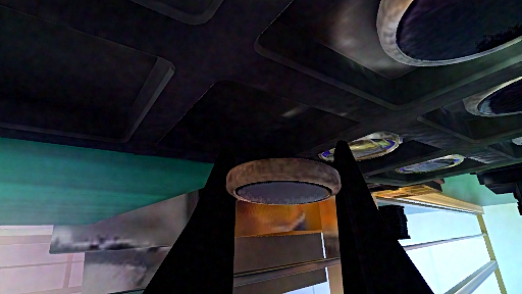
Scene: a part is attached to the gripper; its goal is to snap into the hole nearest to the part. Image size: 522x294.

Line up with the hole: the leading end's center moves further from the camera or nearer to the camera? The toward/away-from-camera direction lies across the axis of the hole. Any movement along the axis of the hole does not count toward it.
nearer

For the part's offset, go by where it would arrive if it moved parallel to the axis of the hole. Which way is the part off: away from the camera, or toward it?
away

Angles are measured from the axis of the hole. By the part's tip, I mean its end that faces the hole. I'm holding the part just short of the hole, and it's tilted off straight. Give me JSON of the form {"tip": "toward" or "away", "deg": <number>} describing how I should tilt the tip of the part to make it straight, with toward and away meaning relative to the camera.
{"tip": "toward", "deg": 4.4}

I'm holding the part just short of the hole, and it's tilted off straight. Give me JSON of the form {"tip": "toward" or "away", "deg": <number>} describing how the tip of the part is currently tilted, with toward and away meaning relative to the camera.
{"tip": "away", "deg": 4.4}

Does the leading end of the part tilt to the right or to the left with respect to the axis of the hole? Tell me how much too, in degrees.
right, 4.6 deg
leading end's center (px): [282, 174]
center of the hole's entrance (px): [255, 136]
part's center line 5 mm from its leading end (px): [282, 186]
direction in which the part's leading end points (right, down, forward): [0.02, -0.92, 0.40]

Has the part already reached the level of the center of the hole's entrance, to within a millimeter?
no
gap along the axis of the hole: 16 mm
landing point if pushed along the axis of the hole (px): [279, 138]
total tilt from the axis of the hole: 6.3 deg
